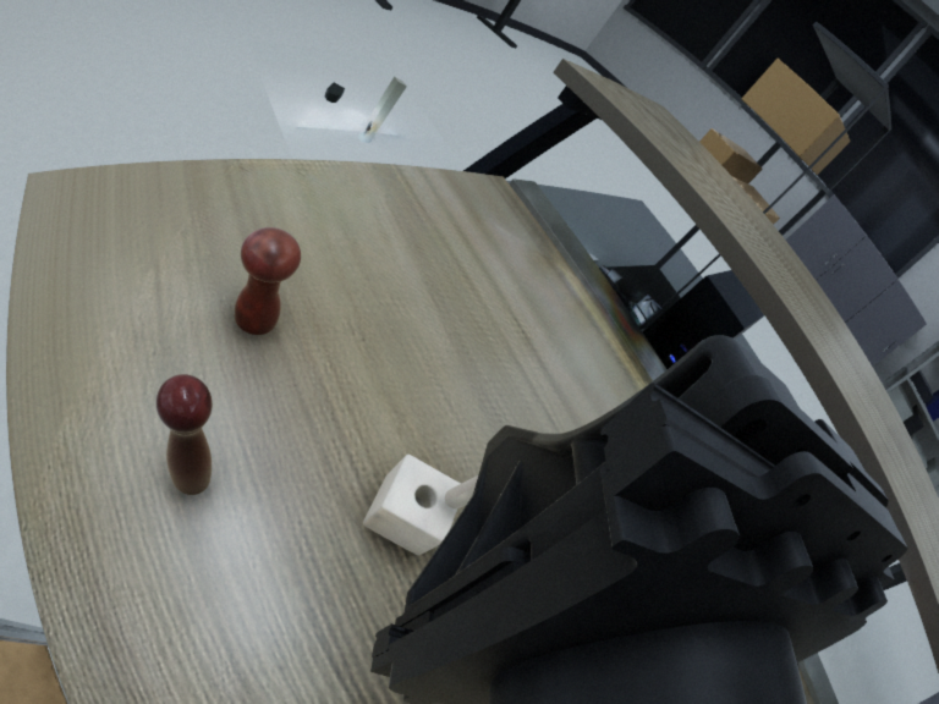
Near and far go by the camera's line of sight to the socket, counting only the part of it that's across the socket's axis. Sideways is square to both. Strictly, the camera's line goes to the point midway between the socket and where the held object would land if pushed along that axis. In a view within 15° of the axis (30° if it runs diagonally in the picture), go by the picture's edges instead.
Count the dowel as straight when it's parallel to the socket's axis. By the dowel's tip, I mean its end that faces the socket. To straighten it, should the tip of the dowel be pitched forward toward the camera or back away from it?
The tip should be pitched forward toward the camera.
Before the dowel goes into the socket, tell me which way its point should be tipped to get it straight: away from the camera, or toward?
Toward
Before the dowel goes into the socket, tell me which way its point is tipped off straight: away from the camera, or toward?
Away
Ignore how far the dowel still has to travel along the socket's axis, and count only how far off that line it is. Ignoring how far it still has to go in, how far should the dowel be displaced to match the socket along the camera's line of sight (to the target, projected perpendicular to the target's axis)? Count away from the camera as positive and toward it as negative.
-8.1 mm
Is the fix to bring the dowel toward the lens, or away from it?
Toward the lens, 8.1 mm.
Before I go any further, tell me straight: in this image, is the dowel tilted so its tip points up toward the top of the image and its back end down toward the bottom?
Yes
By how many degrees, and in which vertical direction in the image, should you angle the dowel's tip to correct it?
6° down
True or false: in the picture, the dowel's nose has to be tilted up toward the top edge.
False
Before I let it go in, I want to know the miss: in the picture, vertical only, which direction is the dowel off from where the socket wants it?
Down
